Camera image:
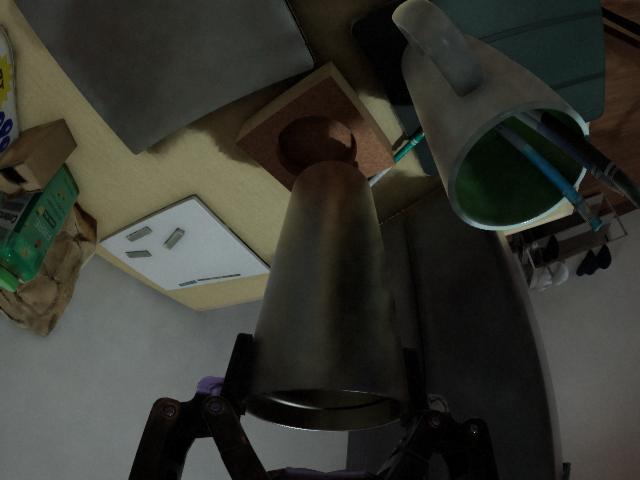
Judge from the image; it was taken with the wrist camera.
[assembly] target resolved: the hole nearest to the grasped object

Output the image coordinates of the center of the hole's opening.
(316, 150)

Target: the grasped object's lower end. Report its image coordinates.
(331, 195)

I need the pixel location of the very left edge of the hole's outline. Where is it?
(275, 150)

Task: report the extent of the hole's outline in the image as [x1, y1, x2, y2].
[275, 115, 357, 180]

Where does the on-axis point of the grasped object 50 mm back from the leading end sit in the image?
(331, 229)

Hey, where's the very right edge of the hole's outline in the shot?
(356, 152)

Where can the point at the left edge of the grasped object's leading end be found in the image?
(292, 194)

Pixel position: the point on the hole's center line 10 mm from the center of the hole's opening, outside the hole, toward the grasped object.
(315, 157)

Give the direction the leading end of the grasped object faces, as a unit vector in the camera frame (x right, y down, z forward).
[0.05, -0.65, 0.76]

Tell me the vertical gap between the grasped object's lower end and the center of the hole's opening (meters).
0.0308 m

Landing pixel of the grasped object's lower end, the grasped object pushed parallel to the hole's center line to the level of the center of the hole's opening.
(331, 173)

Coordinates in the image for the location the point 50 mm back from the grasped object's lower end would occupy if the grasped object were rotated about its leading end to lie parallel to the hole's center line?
(331, 239)

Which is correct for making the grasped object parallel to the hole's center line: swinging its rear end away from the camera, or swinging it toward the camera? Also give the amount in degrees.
Away, 13 deg

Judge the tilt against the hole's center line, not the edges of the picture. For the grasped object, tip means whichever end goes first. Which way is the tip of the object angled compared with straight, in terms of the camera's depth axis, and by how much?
Away from the camera, 13°

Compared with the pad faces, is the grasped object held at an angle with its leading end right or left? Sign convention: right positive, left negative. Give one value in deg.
-1

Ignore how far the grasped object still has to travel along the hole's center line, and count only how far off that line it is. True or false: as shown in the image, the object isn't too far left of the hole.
True

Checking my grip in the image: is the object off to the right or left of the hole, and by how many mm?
Right, 15.8 mm

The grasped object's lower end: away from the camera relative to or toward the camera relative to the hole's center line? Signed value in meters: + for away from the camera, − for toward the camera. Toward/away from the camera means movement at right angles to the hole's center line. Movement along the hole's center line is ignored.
0.0276

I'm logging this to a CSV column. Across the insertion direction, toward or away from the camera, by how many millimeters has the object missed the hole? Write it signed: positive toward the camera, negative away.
-27.6
